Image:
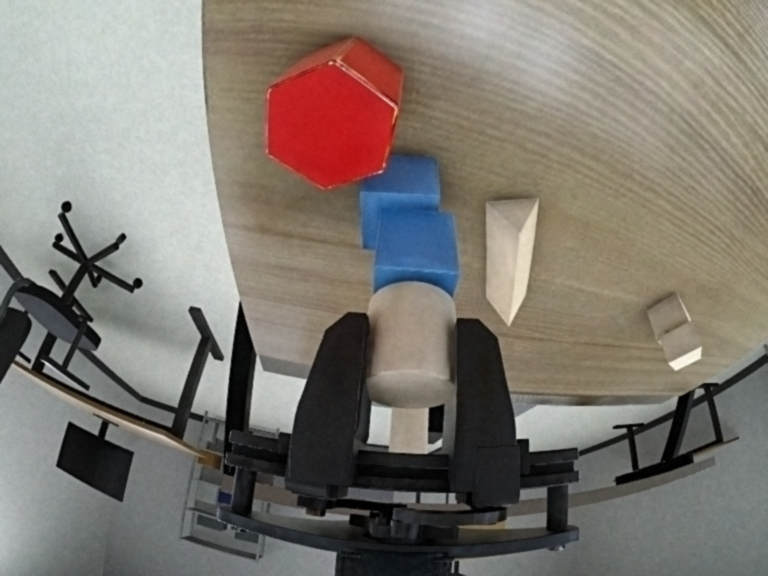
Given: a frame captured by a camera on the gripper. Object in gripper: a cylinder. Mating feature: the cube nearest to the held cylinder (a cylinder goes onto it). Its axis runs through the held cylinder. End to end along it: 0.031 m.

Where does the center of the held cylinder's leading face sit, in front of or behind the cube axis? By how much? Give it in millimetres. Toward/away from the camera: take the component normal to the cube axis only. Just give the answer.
Behind, 2 mm
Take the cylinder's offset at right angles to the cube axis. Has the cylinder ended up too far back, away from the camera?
Yes
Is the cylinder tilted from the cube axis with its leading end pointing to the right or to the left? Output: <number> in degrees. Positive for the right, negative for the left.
0.2
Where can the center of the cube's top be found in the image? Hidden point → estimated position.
(413, 297)
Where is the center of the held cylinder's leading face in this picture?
(412, 308)
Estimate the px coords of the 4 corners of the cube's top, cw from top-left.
(372, 266), (461, 273), (445, 322), (372, 317)
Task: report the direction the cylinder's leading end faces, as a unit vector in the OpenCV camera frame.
[0.08, -0.77, 0.64]
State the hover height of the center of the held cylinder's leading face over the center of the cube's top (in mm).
3 mm
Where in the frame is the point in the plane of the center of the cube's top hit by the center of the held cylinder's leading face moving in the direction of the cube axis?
(412, 300)
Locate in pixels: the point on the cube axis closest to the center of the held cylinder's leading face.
(412, 304)
